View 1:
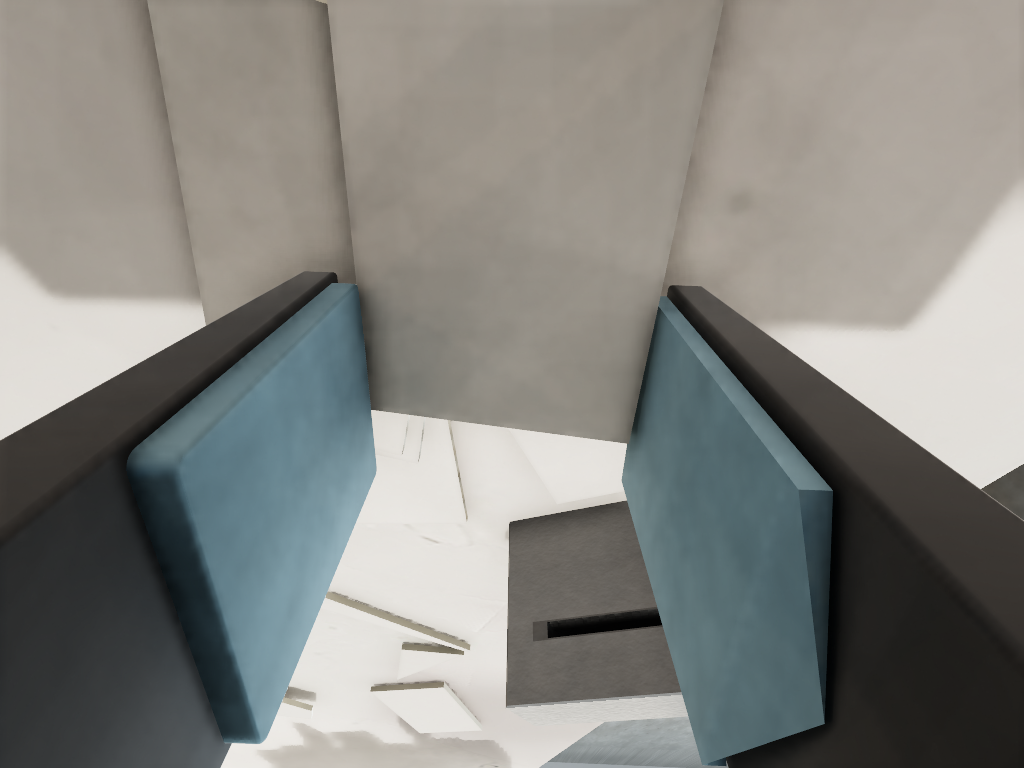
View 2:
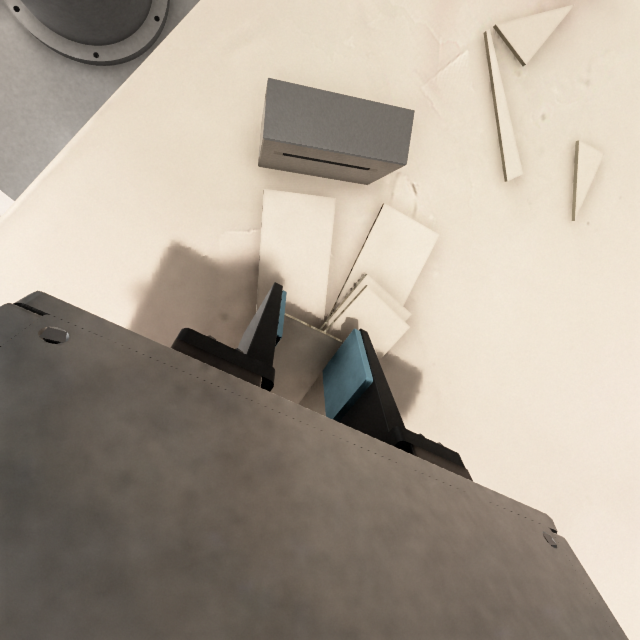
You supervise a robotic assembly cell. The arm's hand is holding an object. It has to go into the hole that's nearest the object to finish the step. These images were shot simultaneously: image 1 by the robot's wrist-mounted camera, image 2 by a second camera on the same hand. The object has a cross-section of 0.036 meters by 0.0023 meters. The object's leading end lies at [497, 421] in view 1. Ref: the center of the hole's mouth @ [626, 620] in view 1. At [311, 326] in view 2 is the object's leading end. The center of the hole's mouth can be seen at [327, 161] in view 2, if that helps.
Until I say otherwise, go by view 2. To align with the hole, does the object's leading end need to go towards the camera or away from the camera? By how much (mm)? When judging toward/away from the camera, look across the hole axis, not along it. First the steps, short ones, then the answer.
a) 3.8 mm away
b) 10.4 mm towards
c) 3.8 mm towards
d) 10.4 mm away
View 2: leading end at [311, 326], hole at [327, 161]
View 1: leading end at [497, 421], hole at [626, 620]
Let g be the gap along the axis, d the offset away from view 2's camera, and s the offset to the right in view 2
s ≈ 1.4 mm
In view 2 it looks 70.1 mm out along the axis: 0.97 g + 0.24 d = 70.1
In view 1 it looks 29.4 mm out along the axis: 0.36 g + 0.9 d + 0.23 s = 29.4
Solving: g = 71.3 mm, d = 3.8 mm
Final answer: c
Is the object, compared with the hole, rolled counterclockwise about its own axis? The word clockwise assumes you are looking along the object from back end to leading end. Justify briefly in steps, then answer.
Across its leading end, its midline runs from [278, 310] to [342, 341]
Matched to the hole, that would run from [277, 308] to [343, 343]
So it's rolled about 5° clockwise
Final answer: No
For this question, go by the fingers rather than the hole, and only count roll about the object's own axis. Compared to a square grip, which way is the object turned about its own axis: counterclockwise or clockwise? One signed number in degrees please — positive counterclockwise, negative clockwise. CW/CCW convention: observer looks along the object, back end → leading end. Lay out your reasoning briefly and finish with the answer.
Across its leading end, its midline runs from [278, 310] to [342, 341]
Square in the fingers, that would run from [277, 308] to [343, 344]
So it's rolled about 7° clockwise
Final answer: -7
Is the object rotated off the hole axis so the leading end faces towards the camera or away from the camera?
Towards
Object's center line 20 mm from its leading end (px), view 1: [504, 283]
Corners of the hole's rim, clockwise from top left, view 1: [547, 621], [710, 601], [714, 619], [547, 638]
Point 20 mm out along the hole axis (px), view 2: [321, 211]
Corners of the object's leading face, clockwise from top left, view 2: [277, 309], [342, 340], [343, 342], [278, 311]
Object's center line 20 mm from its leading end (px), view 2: [289, 359]
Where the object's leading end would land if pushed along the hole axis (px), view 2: [330, 164]
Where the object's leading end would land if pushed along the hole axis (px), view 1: [614, 606]
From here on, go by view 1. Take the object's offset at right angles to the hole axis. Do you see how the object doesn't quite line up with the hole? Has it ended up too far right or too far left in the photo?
It's ended up too far left.
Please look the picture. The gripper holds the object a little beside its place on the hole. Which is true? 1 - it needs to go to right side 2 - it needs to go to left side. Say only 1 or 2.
1
